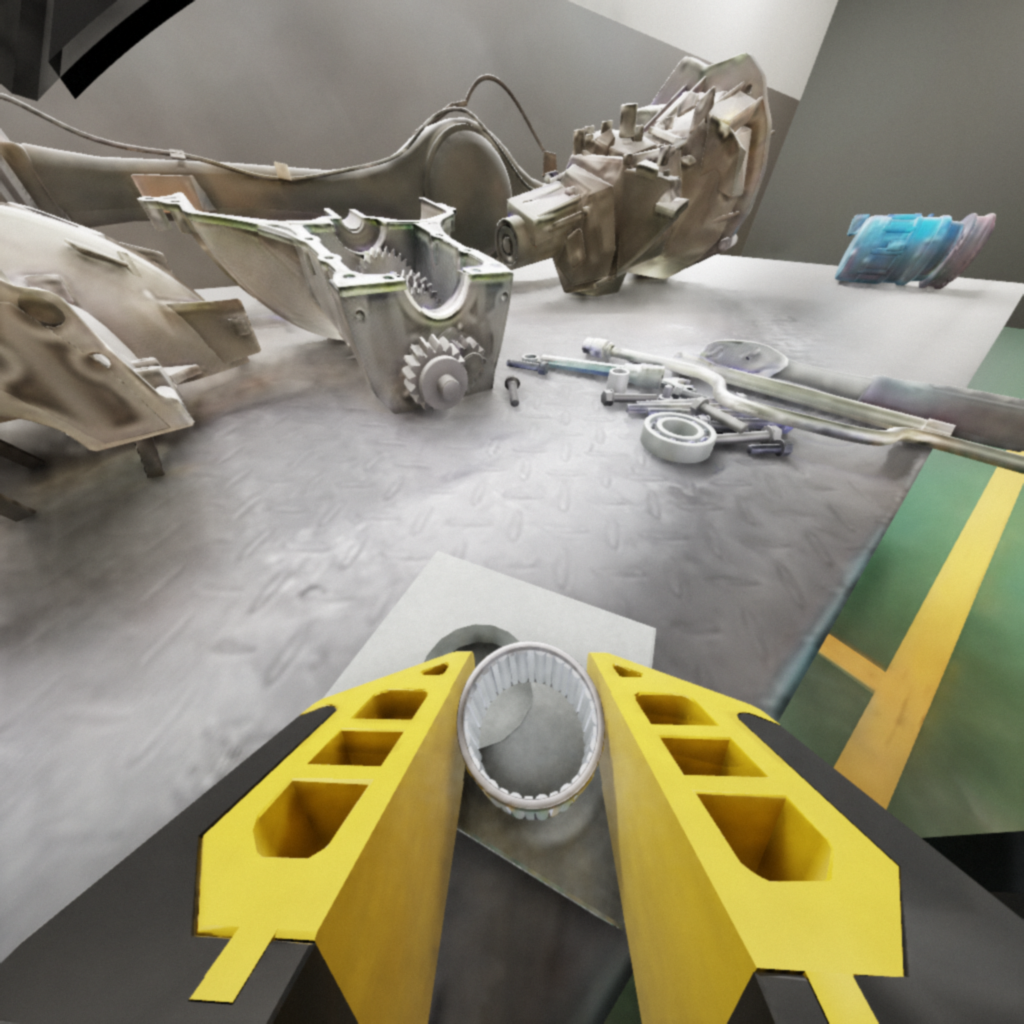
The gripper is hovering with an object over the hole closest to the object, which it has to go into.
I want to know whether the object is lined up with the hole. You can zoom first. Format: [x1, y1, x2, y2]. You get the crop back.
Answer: [210, 434, 800, 1024]
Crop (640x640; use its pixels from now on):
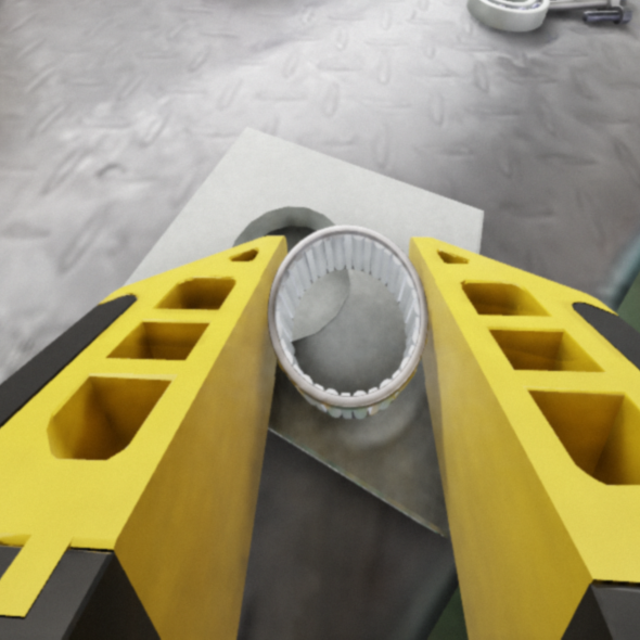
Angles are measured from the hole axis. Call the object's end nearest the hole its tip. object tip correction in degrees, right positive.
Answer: -3.9
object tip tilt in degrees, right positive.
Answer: 3.9
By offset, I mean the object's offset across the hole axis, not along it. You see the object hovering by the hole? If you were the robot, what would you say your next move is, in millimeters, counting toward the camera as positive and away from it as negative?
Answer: -18 mm
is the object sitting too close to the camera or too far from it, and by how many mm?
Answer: too close to the camera, 18 mm
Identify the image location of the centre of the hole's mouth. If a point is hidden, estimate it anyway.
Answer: (289, 265)
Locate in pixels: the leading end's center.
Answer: (348, 331)
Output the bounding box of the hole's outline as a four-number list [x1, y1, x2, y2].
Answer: [225, 206, 351, 341]
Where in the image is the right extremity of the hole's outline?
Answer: (352, 261)
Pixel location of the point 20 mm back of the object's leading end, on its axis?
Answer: (346, 304)
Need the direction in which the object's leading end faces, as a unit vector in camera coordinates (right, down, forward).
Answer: [0.06, 0.74, 0.67]
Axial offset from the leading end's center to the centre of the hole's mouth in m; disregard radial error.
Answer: 0.005 m
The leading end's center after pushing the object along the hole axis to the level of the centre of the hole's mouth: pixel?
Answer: (347, 336)
